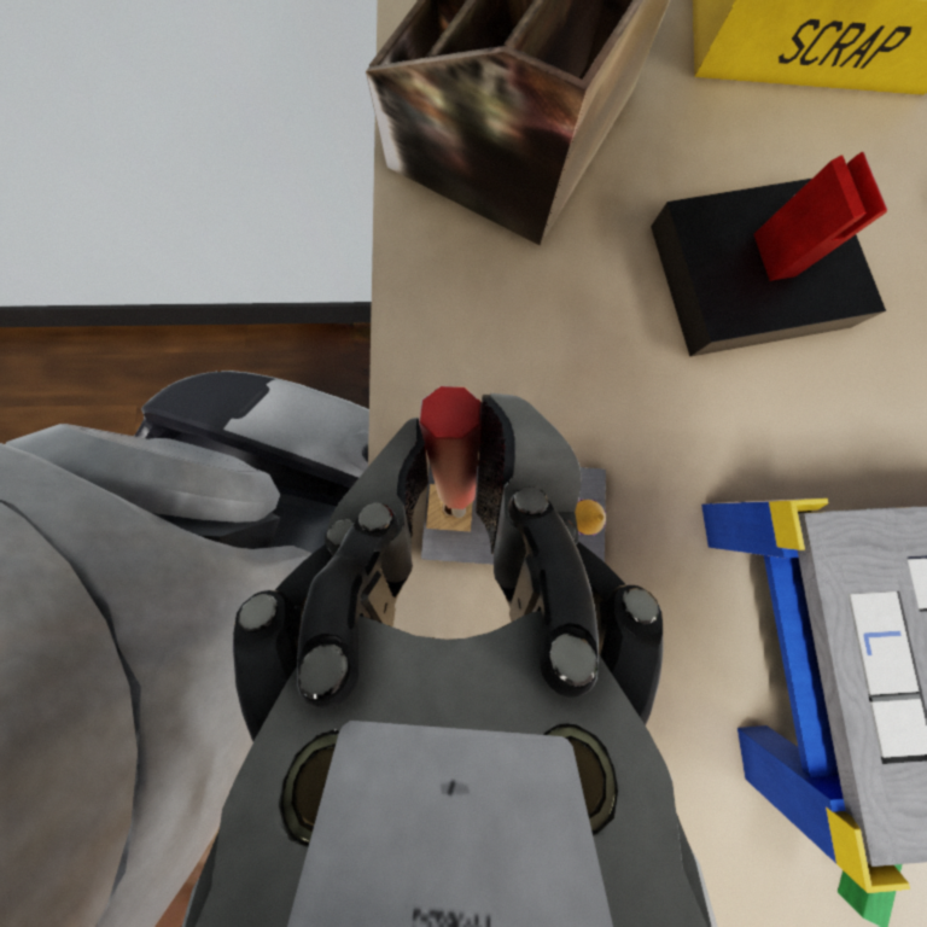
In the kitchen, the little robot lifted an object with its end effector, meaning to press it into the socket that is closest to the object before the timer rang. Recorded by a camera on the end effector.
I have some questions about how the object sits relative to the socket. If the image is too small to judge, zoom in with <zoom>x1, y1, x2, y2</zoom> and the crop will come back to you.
<zoom>370, 460, 500, 590</zoom>
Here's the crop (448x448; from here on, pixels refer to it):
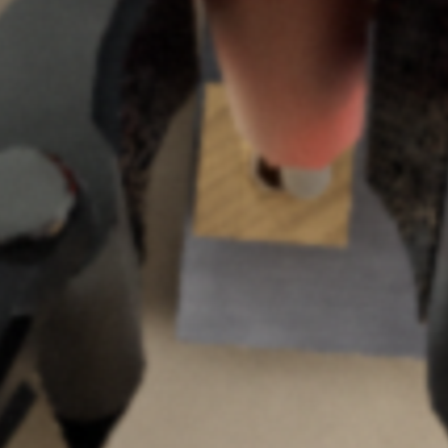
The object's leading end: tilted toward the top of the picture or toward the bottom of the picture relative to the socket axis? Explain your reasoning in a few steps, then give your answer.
Leading end at (305, 176)
50 mm back along its center line: (298, 88)
If it were straight, that would be at (305, 174)
The difference has a component of 86.0 px toward the top of the picture
At about 7.26 px/mm, that's 86.0 / 7.26 = 11.8 mm
Its tail end leans asin(11.8 / 50) = 14° that way, so its leading end points toward the bottom of the picture
So: Down
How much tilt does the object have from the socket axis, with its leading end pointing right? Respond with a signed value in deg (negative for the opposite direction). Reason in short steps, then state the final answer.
Leading end at (305, 176)
50 mm back along its center line: (298, 88)
If it were straight, that would be at (305, 174)
The difference has a component of 6.8 px left
At about 7.3 px/mm, that's 6.8 / 7.3 = 0.9 mm
Its tail end leans asin(0.9 / 50) = 1° that way, so its leading end points right
So: 1
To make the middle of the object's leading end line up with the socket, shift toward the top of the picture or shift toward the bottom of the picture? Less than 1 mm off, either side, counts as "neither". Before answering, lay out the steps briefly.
Leading end at (305, 176), socket at (275, 164)
Gap along the axis ≈ 22.2 mm
Pushed straight in, it lands at (306, 177)
Its miss has a component of 12.9 px toward the bottom of the picture
Scale that way ≈ 5.11 px/mm
Offset = 12.9 / 5.11 = 2.5 mm
So: Up
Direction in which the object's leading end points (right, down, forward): [0.01, 0.37, 0.93]
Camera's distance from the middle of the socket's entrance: 23.6 cm
